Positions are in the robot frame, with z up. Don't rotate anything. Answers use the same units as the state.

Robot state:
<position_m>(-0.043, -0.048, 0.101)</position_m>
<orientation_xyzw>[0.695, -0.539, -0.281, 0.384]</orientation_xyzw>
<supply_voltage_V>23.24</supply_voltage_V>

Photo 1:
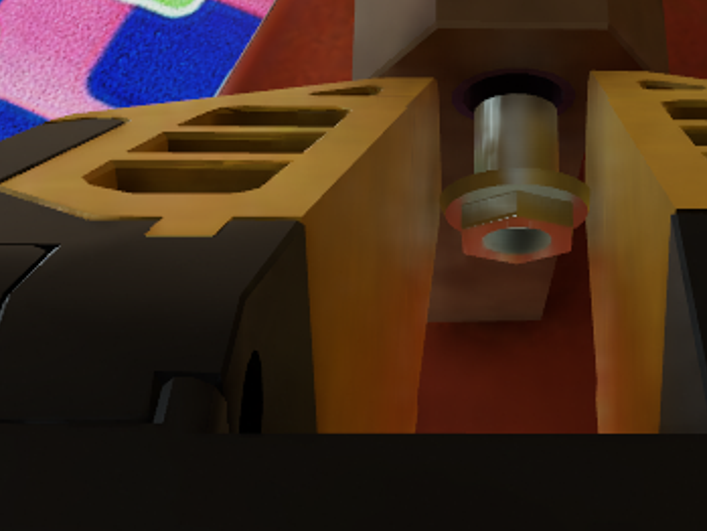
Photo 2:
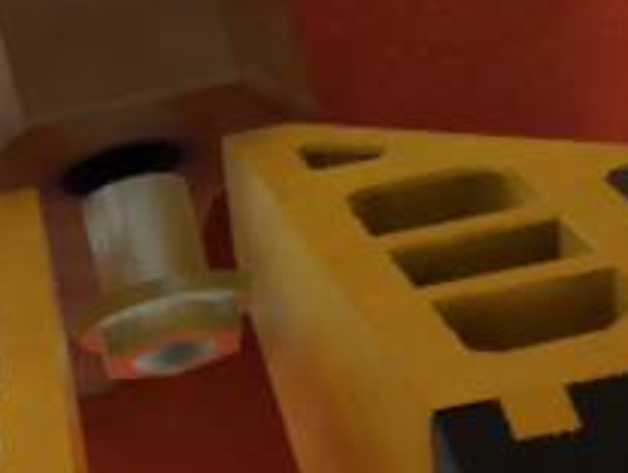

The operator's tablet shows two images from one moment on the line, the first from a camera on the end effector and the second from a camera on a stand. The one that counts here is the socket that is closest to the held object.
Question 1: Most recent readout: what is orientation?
[0.695, -0.539, -0.281, 0.384]
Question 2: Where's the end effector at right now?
(-0.043, -0.048, 0.101)
